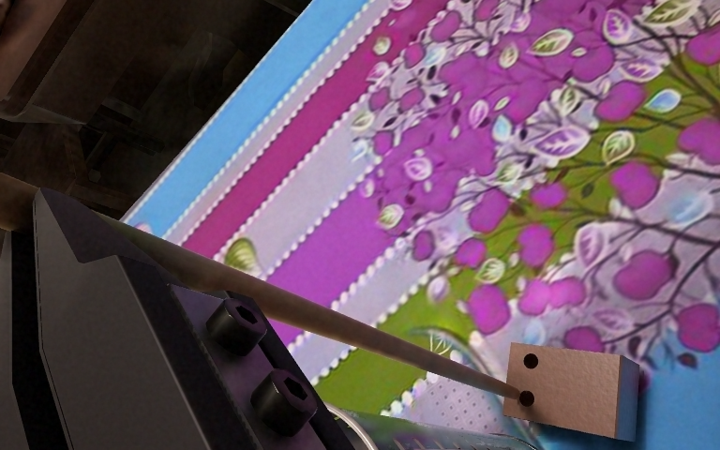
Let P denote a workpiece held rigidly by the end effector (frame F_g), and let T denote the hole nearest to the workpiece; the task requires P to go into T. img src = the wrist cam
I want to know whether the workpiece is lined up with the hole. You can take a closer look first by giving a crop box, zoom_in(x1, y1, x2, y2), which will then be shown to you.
zoom_in(470, 340, 570, 440)
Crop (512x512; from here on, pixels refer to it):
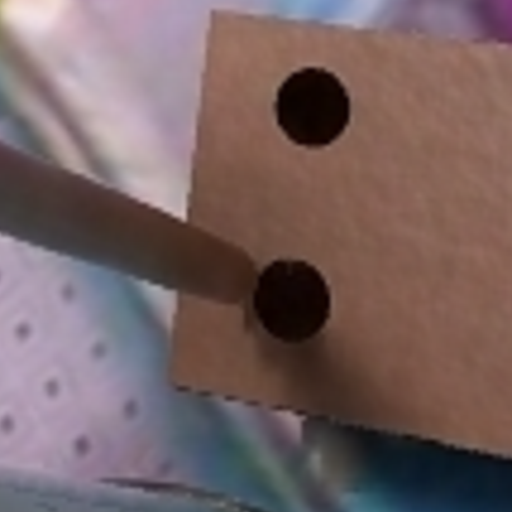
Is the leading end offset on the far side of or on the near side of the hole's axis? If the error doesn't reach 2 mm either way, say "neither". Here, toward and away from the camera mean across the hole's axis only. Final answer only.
Far side
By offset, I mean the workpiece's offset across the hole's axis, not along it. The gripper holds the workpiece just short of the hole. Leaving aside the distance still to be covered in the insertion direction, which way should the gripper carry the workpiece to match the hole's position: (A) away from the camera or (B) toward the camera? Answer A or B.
B
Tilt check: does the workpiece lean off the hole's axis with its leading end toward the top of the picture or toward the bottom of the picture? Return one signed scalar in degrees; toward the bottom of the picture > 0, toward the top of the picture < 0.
2
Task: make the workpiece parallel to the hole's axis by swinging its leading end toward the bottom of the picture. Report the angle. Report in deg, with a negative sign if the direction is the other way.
-2
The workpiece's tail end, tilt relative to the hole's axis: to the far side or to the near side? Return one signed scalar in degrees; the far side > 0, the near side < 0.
-4
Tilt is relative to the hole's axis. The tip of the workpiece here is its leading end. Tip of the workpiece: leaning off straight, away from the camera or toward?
Away
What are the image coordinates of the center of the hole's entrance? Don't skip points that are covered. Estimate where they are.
(291, 299)
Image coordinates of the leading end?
(239, 278)
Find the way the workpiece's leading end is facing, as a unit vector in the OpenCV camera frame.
[0.54, 0.35, 0.77]
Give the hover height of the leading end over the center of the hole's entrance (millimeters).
4
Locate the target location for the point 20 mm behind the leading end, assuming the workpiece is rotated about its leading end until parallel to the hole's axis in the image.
(137, 253)
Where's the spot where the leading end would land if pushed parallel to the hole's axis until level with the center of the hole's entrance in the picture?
(256, 283)
